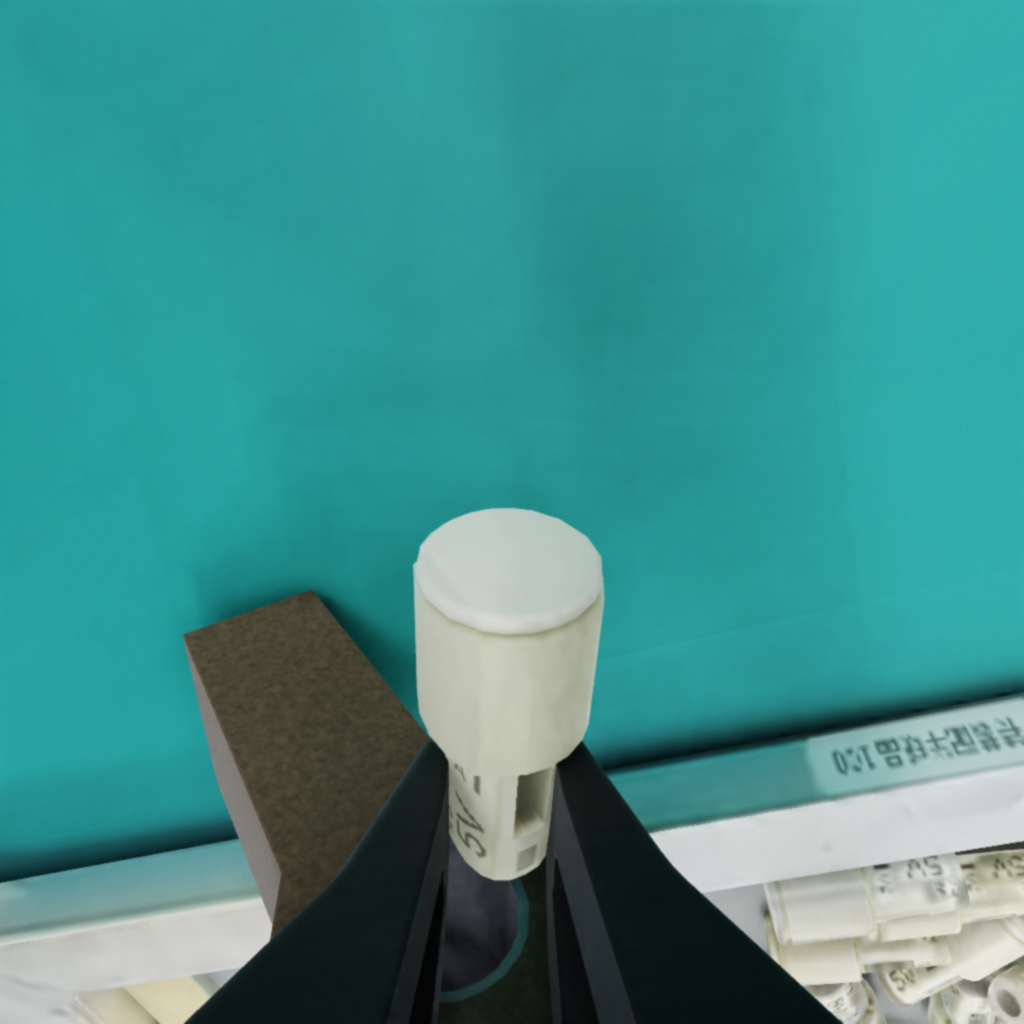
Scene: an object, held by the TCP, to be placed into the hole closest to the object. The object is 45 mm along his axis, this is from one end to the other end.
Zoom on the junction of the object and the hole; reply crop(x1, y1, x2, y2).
crop(180, 390, 810, 1020)
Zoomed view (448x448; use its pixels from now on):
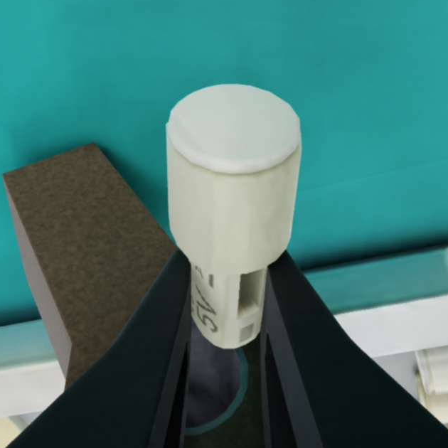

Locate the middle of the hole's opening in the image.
(184, 372)

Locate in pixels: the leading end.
(225, 315)

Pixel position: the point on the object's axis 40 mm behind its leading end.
(233, 143)

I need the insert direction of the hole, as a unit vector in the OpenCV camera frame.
[-0.03, 0.83, 0.56]

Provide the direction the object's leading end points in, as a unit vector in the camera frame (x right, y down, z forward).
[-0.04, 0.83, 0.56]

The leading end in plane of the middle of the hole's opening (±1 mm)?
no

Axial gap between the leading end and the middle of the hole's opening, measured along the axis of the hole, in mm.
21.7 mm

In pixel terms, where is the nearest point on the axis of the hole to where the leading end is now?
(182, 304)

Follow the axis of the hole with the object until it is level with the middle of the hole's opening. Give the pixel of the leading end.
(222, 382)

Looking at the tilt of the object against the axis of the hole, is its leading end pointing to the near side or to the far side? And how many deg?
0 deg

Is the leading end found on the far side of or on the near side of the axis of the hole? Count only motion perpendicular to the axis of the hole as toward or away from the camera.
near side
